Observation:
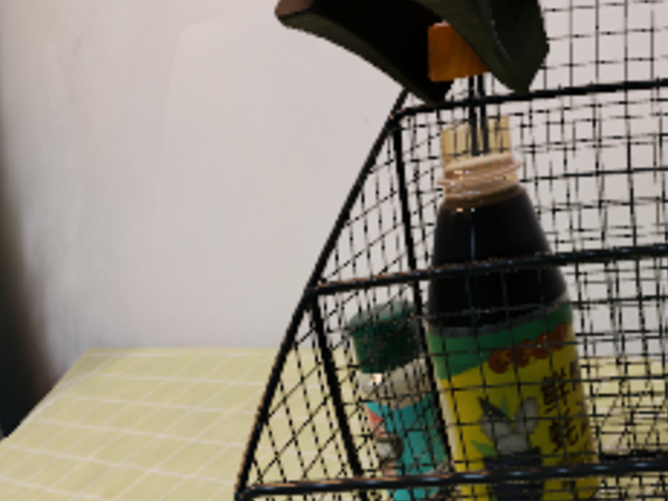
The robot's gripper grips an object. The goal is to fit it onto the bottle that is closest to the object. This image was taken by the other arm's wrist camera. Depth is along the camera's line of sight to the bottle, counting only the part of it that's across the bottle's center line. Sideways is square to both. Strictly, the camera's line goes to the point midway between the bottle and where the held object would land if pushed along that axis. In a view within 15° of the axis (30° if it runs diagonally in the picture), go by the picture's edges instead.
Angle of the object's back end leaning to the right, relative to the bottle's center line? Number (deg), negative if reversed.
-1
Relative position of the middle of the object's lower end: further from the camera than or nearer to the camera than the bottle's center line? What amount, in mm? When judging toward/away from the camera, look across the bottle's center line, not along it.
Hard to tell from this view: probably between 11.0 mm nearer and 14.0 mm further. I'd look again from closer, or from another side.
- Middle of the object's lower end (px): (474, 71)
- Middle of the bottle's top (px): (478, 162)
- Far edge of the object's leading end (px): (474, 67)
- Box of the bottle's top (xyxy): [442, 153, 513, 172]
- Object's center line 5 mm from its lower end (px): (473, 56)
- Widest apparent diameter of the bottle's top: 73 px
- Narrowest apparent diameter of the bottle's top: 12 px
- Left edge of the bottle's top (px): (442, 170)
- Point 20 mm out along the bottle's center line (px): (472, 105)
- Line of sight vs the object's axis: 84 deg
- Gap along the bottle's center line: 31.3 mm
